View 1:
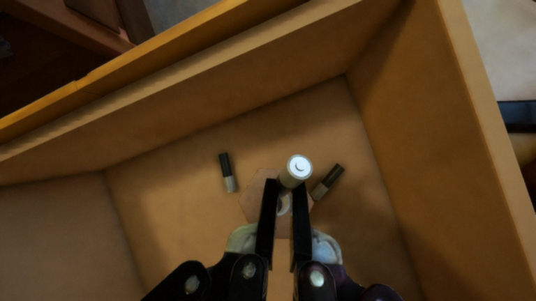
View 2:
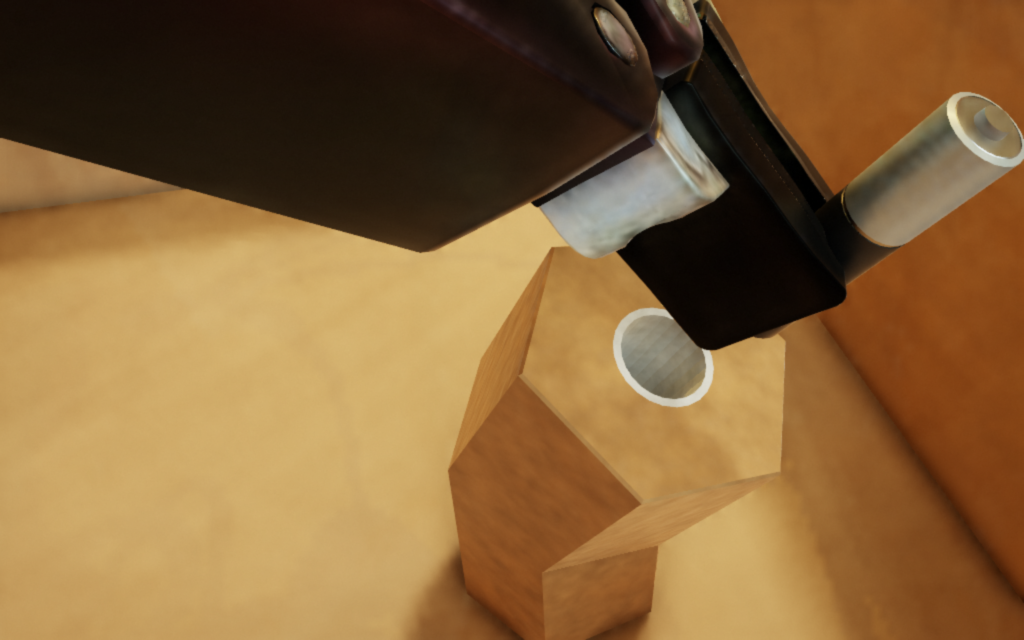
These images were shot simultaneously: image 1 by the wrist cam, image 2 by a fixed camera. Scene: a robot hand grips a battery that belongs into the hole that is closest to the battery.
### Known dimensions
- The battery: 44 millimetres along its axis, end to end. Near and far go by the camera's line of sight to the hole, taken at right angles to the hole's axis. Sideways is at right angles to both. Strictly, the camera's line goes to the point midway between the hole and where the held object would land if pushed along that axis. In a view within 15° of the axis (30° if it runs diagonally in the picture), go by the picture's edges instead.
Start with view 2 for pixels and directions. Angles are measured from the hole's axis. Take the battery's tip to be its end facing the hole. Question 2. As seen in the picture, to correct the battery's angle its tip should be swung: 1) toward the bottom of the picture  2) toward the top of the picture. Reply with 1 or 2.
1

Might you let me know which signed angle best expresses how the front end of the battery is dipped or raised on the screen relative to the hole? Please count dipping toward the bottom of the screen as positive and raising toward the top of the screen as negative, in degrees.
-3°

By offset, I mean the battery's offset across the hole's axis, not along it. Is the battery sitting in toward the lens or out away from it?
out

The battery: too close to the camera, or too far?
Too far

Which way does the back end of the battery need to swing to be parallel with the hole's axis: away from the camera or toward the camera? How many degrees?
0 degrees

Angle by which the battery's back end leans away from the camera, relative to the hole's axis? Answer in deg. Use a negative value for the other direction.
0

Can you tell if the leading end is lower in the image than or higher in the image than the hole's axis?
lower

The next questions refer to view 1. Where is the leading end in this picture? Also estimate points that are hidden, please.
(279, 189)

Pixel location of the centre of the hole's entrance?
(276, 201)

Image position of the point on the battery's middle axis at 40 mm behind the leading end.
(298, 168)

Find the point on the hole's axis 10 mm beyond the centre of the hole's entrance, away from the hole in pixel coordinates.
(279, 200)

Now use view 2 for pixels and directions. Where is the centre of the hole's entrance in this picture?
(664, 355)

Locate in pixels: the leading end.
(753, 309)

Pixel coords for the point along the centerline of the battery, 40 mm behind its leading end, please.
(968, 141)

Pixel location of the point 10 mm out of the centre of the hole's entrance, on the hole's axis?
(693, 326)

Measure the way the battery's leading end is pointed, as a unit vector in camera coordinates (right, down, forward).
[-0.36, 0.46, 0.82]

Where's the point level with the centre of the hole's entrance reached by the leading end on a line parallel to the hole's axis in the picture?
(694, 361)

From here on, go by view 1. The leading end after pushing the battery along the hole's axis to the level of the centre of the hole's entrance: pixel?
(275, 193)

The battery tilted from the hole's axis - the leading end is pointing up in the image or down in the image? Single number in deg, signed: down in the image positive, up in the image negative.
3

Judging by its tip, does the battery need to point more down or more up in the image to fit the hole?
up
